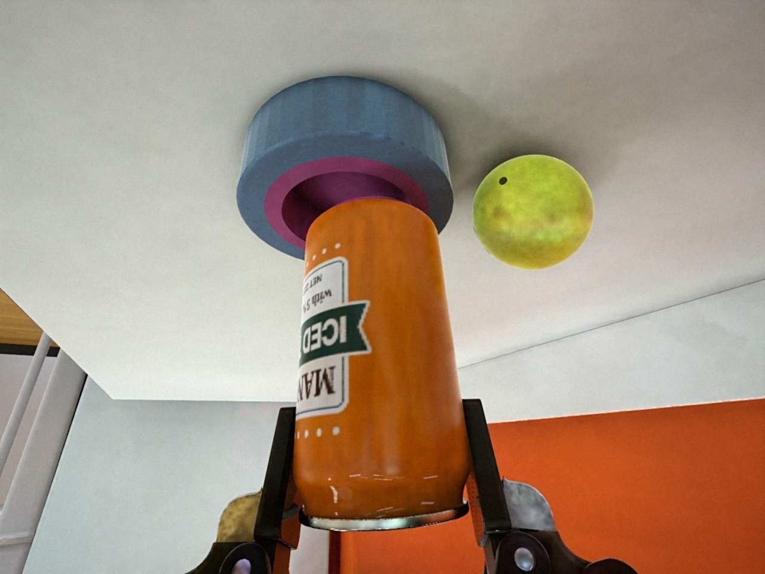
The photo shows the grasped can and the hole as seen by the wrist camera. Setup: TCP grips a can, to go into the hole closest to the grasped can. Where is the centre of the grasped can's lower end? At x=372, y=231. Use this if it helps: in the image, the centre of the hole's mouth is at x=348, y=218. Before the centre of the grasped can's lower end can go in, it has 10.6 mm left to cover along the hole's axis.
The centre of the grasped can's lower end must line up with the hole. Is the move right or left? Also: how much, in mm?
10.6 mm left
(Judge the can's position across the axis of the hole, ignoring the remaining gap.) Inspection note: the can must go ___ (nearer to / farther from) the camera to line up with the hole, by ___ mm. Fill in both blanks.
Farther from, 4.4 mm
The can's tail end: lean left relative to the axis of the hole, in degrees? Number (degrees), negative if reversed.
0
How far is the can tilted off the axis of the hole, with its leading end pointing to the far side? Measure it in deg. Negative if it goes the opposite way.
1
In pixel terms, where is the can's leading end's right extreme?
x=426, y=231
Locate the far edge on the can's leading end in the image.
x=371, y=259
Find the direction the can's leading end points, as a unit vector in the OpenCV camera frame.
[-0.05, -0.90, 0.43]
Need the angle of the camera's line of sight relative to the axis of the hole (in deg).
54
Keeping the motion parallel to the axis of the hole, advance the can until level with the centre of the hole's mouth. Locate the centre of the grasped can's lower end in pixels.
x=371, y=212
